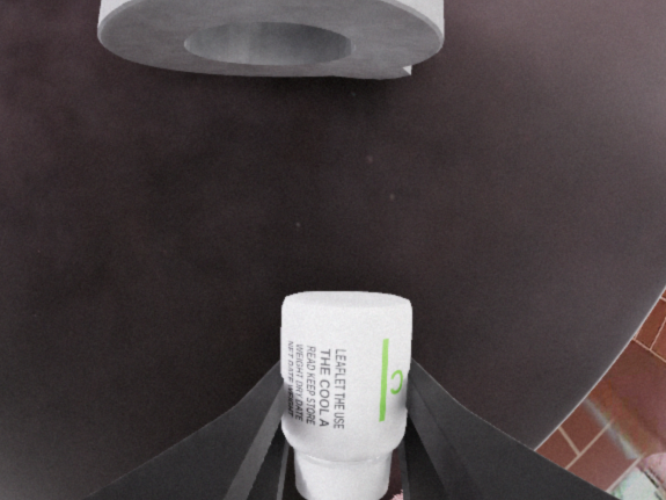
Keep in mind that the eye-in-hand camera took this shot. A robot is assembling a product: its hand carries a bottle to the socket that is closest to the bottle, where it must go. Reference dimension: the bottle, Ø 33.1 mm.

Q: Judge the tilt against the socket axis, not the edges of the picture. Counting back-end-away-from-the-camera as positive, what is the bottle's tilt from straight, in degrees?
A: -15 degrees
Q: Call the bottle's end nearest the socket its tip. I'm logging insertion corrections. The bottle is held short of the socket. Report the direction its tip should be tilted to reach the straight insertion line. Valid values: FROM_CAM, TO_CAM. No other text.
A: TO_CAM
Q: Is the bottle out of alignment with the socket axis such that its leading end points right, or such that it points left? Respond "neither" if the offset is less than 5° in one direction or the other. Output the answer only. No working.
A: neither
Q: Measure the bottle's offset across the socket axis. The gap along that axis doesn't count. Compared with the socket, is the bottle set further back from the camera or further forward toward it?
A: Further back
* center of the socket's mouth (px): (269, 47)
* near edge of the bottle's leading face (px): (355, 304)
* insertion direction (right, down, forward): [0.03, -0.99, -0.17]
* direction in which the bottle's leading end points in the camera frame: [0.03, -0.99, 0.10]
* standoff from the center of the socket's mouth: 59.8 mm
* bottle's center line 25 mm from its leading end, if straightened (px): (344, 378)
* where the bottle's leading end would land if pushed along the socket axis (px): (354, 53)
